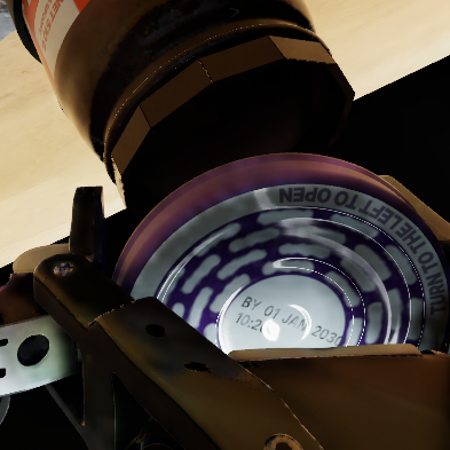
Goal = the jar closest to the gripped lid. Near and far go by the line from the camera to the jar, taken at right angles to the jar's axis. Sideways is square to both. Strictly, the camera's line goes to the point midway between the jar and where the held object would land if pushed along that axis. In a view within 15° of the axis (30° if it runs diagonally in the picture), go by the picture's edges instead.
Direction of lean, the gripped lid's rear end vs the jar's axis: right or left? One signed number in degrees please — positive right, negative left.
-1

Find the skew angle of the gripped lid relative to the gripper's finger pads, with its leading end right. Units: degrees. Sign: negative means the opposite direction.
0

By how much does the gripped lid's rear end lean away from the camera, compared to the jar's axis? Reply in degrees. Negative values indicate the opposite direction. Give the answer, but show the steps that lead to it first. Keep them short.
If it were straight, the gripped lid would be seen about 73° from end-on
It's seen about 39° from end-on
Its rear end leans 73 - 39 = 34° closer to the camera, so its leading end points farther from the camera
=> -34

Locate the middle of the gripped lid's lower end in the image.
[271, 304]

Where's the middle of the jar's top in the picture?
[239, 154]

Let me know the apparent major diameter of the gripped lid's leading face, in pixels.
333 px

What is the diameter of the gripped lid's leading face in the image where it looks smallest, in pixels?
273 px

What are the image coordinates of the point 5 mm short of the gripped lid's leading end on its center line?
[279, 319]

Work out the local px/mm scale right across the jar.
4.3

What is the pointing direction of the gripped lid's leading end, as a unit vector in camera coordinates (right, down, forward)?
[-0.03, -0.33, 0.94]

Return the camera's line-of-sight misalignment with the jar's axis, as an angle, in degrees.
60°

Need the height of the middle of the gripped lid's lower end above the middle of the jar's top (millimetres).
34.7 mm

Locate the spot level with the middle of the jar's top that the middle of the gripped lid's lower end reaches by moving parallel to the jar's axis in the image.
[200, 173]

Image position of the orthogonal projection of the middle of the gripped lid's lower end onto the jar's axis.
[318, 282]

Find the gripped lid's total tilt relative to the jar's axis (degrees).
35°
